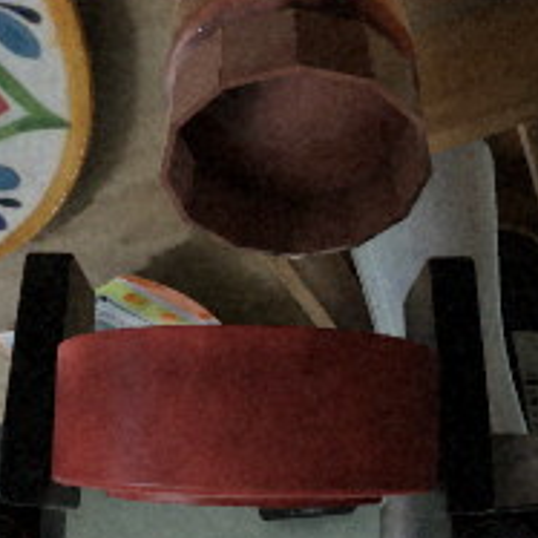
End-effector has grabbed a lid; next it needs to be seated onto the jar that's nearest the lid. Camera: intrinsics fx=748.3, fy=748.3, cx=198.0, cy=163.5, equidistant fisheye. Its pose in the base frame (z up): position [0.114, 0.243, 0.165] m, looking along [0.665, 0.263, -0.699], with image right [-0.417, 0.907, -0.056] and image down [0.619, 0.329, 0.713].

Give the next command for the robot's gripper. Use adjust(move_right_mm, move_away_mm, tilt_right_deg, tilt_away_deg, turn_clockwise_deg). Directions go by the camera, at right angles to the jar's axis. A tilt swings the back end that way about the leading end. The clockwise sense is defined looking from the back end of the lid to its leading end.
adjust(8.2, 0.4, 1, -20, 0)
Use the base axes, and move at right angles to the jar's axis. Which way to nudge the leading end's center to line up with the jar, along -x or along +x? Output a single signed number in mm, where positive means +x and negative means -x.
-3.7
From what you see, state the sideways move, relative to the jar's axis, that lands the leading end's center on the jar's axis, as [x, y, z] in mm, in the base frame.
[-3.7, 7.3, 0.0]
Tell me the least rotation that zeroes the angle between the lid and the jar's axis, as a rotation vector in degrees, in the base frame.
[9, -18, 0]
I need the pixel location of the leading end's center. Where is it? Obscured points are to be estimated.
(248, 363)
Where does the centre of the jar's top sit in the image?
(296, 175)
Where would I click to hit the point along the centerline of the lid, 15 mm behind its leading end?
(245, 463)
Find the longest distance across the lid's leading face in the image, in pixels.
383
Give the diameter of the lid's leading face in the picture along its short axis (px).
63
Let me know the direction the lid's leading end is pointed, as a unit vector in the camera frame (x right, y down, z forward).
[0.04, -0.91, 0.41]
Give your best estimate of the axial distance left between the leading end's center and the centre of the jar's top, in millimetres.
38.5
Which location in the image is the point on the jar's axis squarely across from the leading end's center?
(303, 363)
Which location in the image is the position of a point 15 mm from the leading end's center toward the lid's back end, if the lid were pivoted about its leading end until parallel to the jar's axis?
(246, 456)
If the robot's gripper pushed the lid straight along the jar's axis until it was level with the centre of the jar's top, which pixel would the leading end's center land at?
(251, 174)
